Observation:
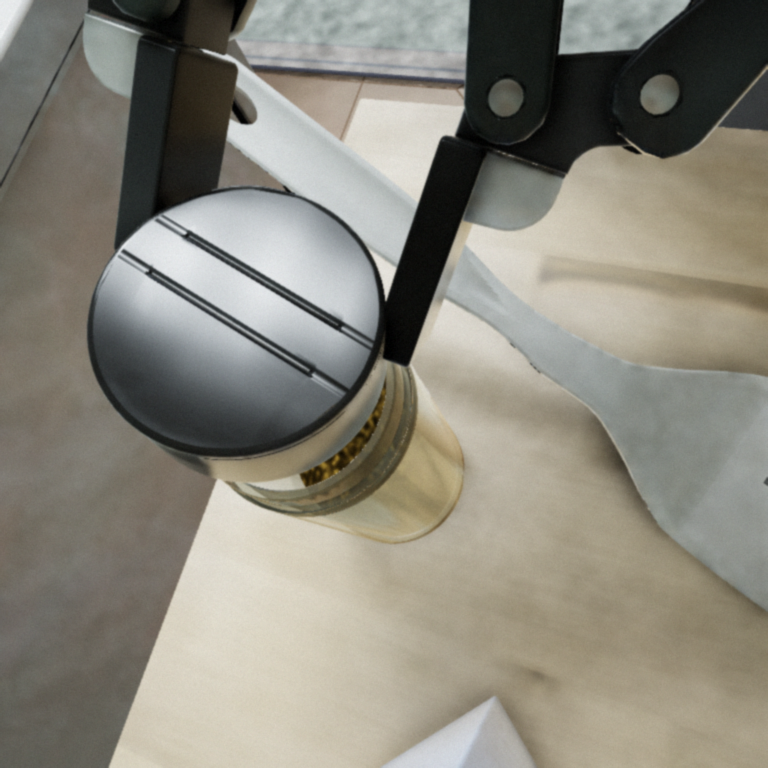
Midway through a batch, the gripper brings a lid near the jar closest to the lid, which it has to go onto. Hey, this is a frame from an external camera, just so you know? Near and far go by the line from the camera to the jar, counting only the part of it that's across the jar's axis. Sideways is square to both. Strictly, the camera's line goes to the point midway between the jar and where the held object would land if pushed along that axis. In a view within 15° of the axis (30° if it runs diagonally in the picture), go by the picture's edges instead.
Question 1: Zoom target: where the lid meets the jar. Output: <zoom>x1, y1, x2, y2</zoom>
<zoom>20, 160, 460, 600</zoom>
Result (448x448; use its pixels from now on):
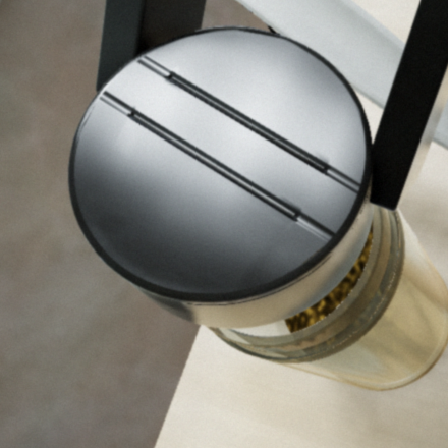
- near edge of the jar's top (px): x=356, y=300

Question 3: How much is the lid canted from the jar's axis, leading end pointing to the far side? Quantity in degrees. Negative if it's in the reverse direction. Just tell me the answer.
10

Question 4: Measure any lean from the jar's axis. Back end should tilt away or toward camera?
away

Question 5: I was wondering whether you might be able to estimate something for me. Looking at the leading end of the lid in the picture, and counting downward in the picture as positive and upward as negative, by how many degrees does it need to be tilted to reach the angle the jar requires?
-10°
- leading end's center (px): x=243, y=199
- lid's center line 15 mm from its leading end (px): x=226, y=165

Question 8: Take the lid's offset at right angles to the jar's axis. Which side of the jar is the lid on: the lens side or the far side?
the far side

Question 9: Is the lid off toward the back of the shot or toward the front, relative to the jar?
Toward the back
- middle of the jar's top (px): x=273, y=233
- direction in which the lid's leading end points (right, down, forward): [0.00, 0.34, 0.94]
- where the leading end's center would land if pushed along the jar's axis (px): x=259, y=212
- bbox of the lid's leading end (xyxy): [111, 86, 373, 328]
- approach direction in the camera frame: [0.25, 0.31, 0.92]
